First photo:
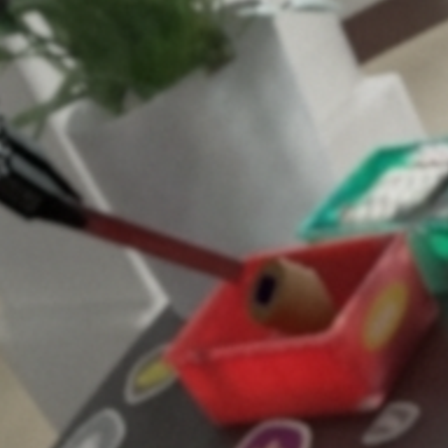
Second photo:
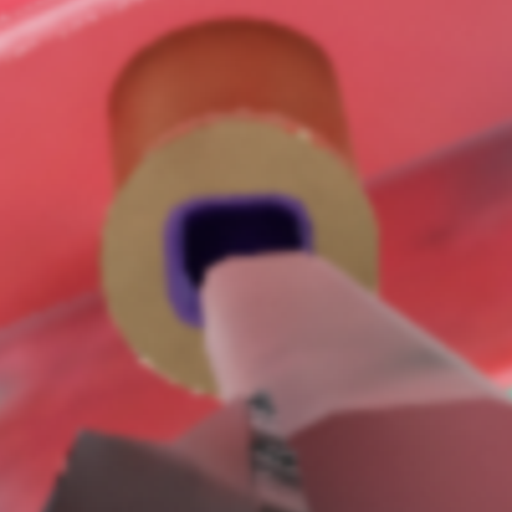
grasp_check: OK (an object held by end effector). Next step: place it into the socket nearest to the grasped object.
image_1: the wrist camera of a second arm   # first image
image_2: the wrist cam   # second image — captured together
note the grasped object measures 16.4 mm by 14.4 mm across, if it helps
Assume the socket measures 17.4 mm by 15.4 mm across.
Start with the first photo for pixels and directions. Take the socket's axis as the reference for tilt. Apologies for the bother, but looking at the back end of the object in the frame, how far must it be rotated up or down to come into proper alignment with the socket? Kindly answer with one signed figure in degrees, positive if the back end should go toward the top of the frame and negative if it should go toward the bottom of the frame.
+3°
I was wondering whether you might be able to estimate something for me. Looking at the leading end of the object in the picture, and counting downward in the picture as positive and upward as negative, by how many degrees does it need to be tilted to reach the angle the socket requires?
+3°
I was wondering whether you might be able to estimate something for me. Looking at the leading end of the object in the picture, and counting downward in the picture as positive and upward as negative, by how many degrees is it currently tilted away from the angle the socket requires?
-3°
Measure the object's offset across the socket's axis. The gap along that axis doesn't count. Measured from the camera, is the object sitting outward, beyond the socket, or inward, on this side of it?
Outward
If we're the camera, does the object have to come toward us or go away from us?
toward us
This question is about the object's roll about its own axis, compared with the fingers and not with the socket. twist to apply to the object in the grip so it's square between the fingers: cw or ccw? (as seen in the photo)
cw
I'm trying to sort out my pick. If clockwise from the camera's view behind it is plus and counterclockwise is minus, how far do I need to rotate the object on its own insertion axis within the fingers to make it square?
28°
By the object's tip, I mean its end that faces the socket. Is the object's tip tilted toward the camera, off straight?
Yes.
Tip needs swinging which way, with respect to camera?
Away from the camera.
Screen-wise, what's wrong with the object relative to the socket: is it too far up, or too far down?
It's too far up on the screen.
